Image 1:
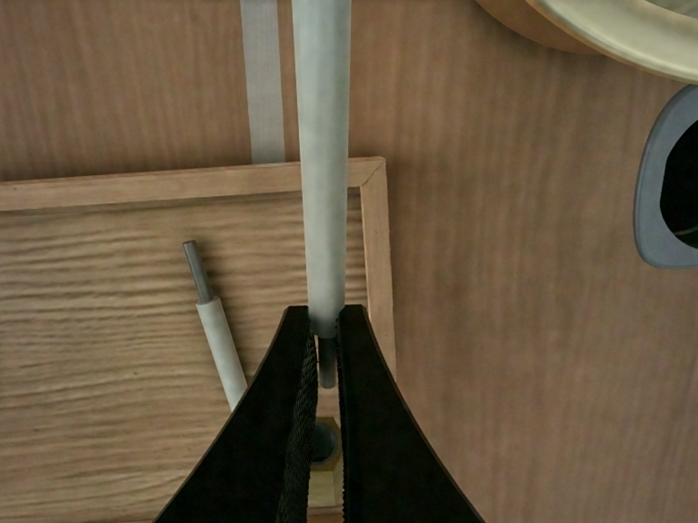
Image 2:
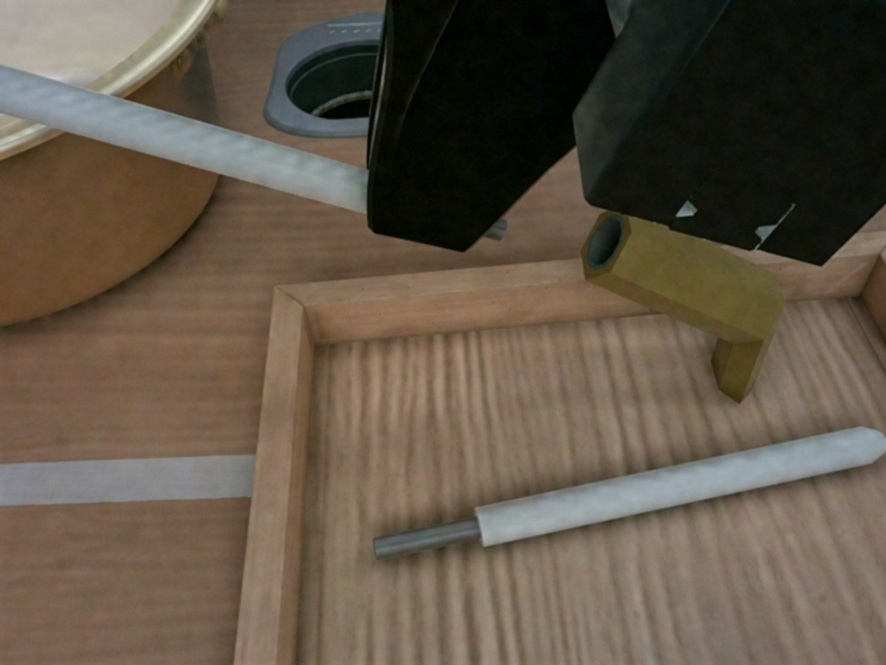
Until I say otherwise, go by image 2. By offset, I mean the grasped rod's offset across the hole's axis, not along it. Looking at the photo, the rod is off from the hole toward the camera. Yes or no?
No

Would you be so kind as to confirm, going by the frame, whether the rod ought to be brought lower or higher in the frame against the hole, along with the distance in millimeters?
Higher, 6.1 mm

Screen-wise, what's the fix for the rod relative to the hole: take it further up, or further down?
Take it further up on the screen.

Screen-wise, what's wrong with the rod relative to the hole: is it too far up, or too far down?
It's too far down on the screen.

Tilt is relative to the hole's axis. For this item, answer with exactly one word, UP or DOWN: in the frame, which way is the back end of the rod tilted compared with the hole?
DOWN

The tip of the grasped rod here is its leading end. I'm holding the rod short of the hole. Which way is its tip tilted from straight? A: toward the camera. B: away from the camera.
A

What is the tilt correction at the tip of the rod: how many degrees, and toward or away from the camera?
6° away from the camera
